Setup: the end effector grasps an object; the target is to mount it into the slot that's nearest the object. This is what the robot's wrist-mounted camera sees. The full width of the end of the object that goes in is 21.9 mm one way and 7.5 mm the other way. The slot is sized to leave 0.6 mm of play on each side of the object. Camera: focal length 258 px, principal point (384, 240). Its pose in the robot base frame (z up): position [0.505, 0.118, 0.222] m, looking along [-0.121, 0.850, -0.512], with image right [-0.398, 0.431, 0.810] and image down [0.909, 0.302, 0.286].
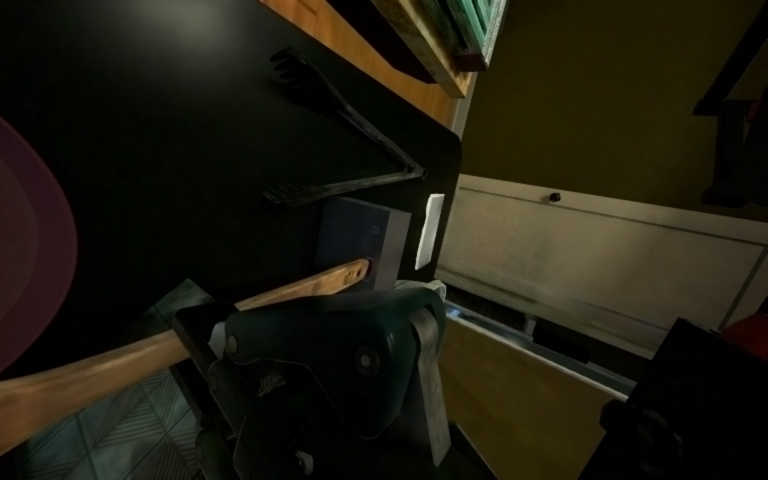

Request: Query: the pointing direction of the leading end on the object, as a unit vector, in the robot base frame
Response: [-0.33, 0.92, -0.21]
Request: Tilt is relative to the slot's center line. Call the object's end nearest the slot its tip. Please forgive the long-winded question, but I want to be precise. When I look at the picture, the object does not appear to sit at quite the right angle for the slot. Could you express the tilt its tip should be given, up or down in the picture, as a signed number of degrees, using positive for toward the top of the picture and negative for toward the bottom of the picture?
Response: -5°
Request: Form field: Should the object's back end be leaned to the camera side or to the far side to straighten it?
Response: The back end should be leaned 11° to the far side.
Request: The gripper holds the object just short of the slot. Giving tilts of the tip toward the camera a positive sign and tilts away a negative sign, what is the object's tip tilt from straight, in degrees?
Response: -11°
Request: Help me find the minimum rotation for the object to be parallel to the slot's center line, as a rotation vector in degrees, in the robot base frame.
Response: [11, 4, 1]
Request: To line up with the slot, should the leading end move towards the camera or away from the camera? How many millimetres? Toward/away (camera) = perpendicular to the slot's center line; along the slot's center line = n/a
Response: Away, 1.2 mm
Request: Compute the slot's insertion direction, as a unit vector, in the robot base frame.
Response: [-0.36, 0.93, 0.00]
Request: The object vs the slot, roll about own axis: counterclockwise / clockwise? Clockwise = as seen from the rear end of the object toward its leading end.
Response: Clockwise
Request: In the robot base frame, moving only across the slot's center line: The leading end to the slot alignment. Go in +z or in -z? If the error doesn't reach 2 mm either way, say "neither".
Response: neither
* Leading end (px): (364, 267)
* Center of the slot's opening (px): (367, 269)
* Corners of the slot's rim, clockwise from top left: (366, 257), (373, 260), (368, 281), (362, 278)
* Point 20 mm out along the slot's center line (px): (355, 272)
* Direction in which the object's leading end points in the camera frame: [0.36, -0.09, 0.93]
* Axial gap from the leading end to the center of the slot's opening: 5.4 mm
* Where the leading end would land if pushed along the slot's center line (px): (367, 266)
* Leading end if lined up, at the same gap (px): (364, 270)
